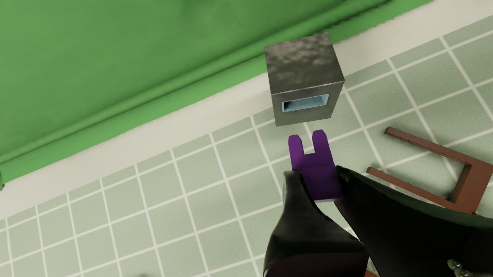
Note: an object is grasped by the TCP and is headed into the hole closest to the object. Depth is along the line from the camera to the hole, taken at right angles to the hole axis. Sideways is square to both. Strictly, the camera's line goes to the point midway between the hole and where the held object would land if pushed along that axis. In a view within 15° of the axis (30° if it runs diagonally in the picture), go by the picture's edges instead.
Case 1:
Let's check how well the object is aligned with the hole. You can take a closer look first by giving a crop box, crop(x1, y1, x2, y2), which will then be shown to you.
crop(220, 50, 370, 200)
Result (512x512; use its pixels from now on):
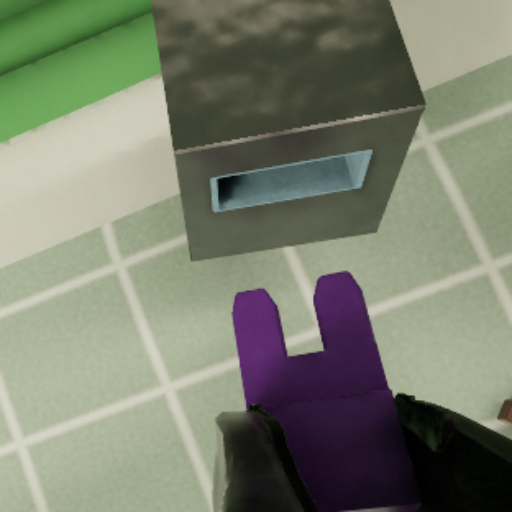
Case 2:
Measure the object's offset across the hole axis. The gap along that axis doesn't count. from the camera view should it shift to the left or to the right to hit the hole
to the right
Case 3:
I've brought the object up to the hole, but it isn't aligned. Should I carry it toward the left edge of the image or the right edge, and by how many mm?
The right edge, 4 mm
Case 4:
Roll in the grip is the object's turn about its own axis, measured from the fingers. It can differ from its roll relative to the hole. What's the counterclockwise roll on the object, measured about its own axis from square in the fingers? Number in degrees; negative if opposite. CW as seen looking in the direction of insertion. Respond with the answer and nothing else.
21
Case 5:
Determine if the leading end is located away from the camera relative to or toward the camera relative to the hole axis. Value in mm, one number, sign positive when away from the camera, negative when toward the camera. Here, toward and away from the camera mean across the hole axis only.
18
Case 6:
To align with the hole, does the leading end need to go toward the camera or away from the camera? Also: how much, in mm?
Toward, 18 mm
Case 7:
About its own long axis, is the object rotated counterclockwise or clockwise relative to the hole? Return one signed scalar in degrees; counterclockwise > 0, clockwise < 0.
8
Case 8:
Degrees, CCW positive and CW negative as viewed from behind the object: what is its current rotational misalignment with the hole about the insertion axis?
8°
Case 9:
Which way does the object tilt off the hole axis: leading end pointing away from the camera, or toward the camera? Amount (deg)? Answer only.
Away, 4 degrees
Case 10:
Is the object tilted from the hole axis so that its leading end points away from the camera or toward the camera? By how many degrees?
Away, 4 degrees
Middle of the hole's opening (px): (287, 182)
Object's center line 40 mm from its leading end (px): (332, 476)
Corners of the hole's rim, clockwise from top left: (216, 178), (365, 152), (355, 187), (218, 210)
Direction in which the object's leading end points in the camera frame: [-0.04, -0.88, 0.46]
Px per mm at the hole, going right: 5.5
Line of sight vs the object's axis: 63 degrees
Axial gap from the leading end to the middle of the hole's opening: 13 mm
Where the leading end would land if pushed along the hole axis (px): (279, 230)
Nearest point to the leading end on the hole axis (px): (301, 242)
